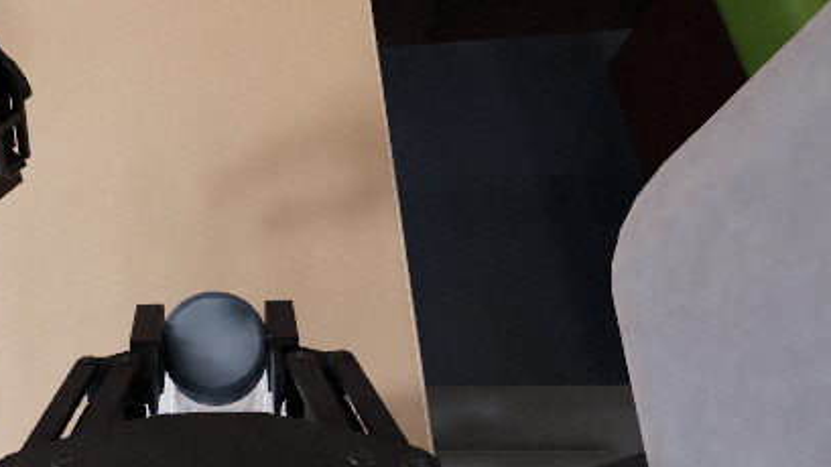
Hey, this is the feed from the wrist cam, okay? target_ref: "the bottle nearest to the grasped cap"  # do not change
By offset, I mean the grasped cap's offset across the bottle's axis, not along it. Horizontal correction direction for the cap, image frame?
left

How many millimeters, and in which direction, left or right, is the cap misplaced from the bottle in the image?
1.7 mm, right

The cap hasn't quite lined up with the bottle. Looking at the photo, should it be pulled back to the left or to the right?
It should be pulled back to the left.

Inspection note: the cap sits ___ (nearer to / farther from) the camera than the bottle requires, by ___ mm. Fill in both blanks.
Farther from, 7.6 mm

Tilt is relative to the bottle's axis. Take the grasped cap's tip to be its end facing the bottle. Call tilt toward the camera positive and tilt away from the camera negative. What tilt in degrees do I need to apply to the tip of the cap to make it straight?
+6.3°
